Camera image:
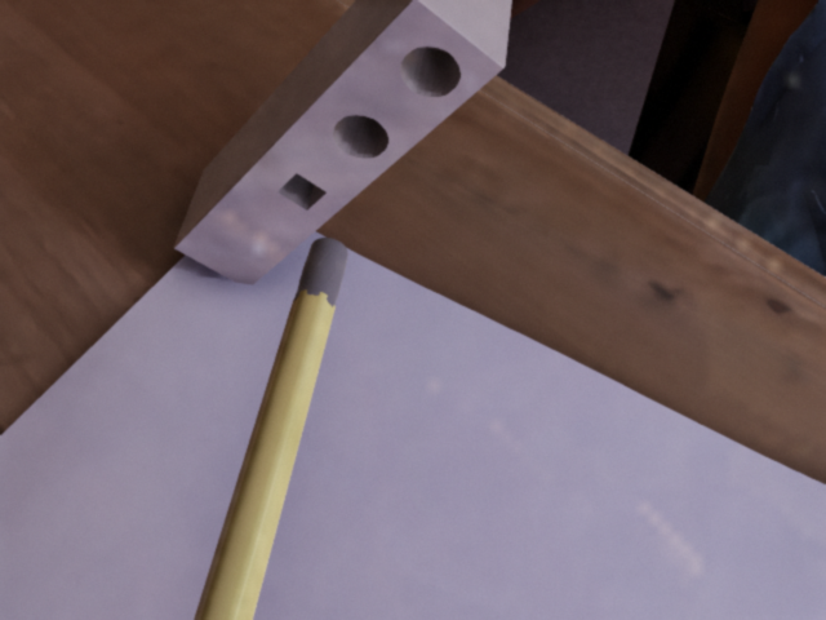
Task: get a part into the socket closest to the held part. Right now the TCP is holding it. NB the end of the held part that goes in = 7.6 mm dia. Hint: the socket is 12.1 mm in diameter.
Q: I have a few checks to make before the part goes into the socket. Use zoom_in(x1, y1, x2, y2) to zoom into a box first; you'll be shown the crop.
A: zoom_in(90, 0, 550, 460)
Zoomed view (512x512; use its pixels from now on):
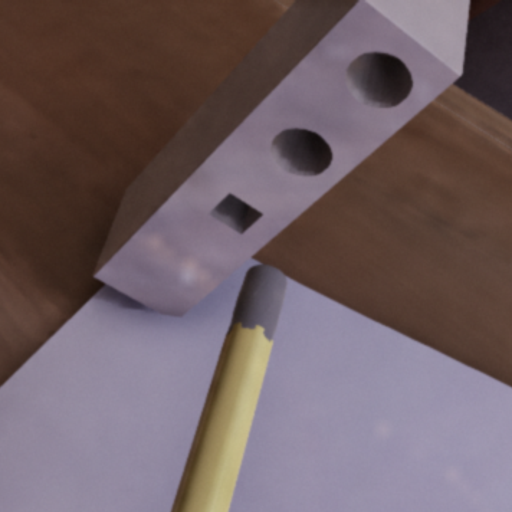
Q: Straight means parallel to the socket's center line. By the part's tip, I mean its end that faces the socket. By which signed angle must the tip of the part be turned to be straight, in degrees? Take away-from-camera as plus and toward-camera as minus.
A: -5°
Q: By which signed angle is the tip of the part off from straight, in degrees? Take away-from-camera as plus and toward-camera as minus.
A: +5°
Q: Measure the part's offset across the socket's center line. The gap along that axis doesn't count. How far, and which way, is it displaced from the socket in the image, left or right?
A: 1 mm left
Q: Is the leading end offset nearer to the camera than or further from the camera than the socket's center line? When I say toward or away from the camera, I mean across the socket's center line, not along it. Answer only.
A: Nearer
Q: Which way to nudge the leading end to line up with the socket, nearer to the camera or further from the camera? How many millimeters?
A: 3 mm further
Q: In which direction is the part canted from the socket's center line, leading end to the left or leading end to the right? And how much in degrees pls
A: 1° right
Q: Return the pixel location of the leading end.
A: [266, 278]
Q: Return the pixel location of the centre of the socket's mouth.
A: [301, 152]
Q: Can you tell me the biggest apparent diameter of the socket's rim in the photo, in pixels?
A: 63
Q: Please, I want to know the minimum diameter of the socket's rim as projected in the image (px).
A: 46
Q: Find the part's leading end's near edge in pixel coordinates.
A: [270, 263]
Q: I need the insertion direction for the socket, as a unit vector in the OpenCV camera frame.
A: [0.13, -0.78, 0.61]
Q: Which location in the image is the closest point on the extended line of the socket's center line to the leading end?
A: [268, 288]
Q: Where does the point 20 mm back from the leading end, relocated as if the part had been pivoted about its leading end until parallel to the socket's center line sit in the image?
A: [243, 372]
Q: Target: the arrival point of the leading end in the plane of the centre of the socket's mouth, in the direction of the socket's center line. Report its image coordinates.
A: [300, 142]
